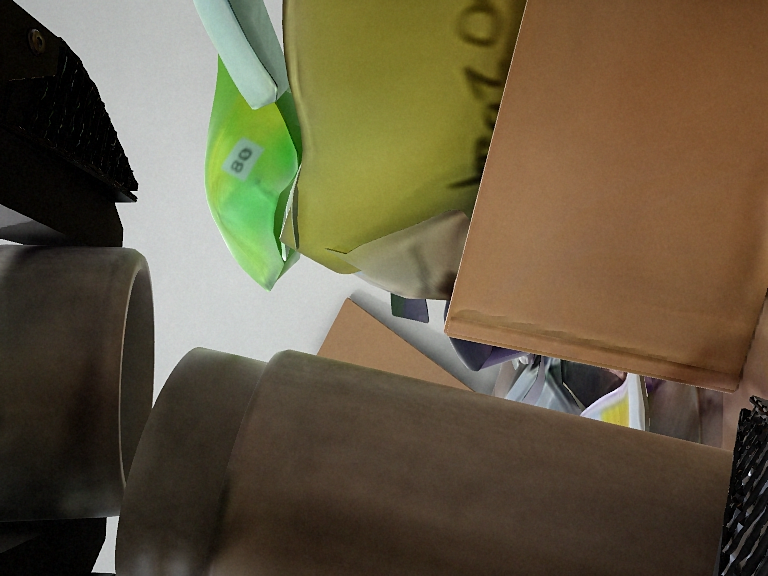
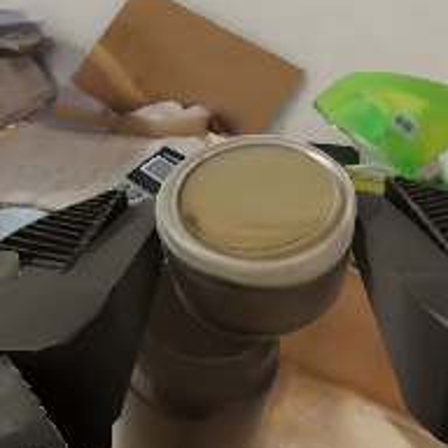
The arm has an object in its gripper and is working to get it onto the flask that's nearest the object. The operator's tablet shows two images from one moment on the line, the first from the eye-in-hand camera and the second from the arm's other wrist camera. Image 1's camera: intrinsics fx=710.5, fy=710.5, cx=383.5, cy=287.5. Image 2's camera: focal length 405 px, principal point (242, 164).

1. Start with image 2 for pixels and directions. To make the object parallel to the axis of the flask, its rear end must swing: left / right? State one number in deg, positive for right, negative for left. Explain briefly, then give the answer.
Leading end at (259, 260)
30 mm back along its center line: (255, 200)
If it were straight, that would be at (275, 189)
The difference has a component of 17.8 px left
At about 3.1 px/mm, that's 17.8 / 3.1 = 5.7 mm
Its rear end leans asin(5.7 / 30) = 11° that way, so its leading end points right
So: +11
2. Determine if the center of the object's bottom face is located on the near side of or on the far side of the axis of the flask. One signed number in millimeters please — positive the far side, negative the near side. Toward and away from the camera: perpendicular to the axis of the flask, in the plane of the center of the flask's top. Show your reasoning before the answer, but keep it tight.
Image 2: leading end at (259, 260), flask at (207, 302)
Image 1: leading end at (139, 378), flask at (169, 466)
Let g be the gap along the axis, d the offset away from image 2's camera, and s the offset to the right in image 2
s ≈ 15.6 mm
In image 2 it looks 16.8 mm out along the axis: 0.71 g + 0.71 d - 0.05 s = 16.8
In image 1 it looks 12.7 mm out along the axis: 0.96 g - 0.25 d + 0.07 s = 12.7
Solving: g = 14.7 mm, d = 10.1 mm
So: +10.1
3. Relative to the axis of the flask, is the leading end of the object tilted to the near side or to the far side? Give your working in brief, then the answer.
If it were straight, the object would be seen about 52° from end-on
It's seen about 39° from end-on
Its rear end leans 52 - 39 = 13° to the near side, so its leading end points to the far side
So: far side
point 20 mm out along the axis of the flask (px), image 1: (83, 446)
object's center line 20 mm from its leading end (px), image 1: (49, 378)
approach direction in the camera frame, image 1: [0.98, 0.21, -0.04]
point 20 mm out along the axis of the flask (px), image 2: (214, 258)
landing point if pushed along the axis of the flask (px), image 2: (252, 290)
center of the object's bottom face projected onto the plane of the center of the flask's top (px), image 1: (199, 392)
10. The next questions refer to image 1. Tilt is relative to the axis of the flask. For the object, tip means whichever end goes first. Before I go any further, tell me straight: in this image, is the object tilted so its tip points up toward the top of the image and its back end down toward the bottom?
Yes
